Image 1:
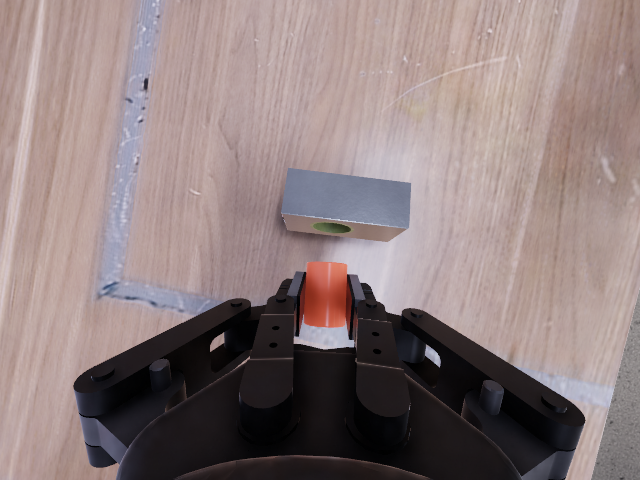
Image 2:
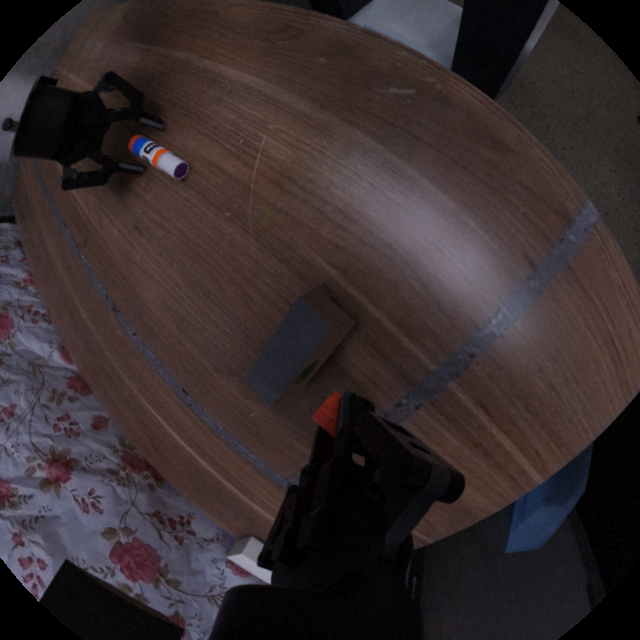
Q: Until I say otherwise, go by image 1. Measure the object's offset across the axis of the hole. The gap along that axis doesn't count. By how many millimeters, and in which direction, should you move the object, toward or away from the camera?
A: 13.7 mm away from the camera
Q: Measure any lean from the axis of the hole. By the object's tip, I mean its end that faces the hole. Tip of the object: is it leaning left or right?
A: Left.
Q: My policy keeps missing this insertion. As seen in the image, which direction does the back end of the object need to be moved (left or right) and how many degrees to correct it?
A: Left, 4 degrees
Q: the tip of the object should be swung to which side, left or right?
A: right
